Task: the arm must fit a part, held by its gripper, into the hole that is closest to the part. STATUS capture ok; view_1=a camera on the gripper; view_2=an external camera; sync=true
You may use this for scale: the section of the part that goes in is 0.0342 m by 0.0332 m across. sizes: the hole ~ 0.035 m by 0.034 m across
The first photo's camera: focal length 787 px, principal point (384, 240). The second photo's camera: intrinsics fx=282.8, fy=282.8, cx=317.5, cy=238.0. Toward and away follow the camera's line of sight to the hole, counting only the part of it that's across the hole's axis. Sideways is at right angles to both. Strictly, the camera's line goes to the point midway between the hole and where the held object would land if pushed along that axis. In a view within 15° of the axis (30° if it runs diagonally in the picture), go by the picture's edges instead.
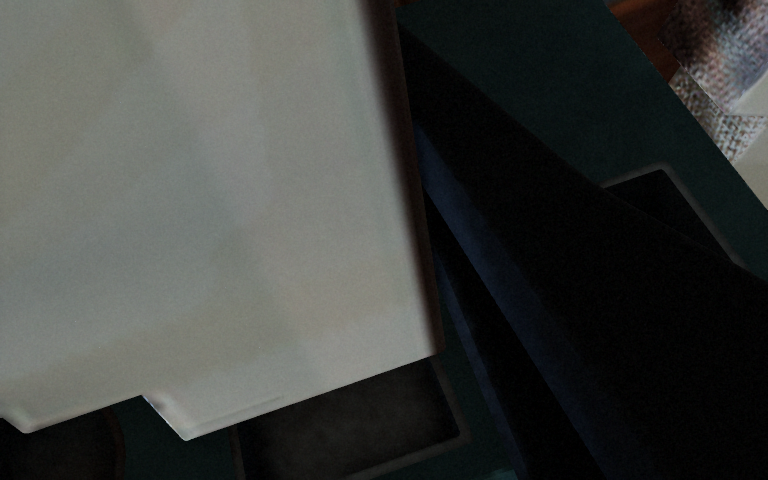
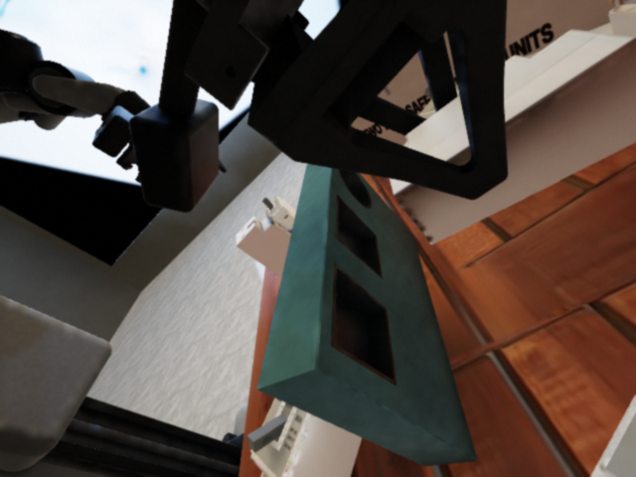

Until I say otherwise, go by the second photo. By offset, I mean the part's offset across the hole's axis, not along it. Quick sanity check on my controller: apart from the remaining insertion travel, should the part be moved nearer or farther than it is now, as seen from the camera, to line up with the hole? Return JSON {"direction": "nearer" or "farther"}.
{"direction": "farther"}
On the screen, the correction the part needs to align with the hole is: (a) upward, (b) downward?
(b) downward
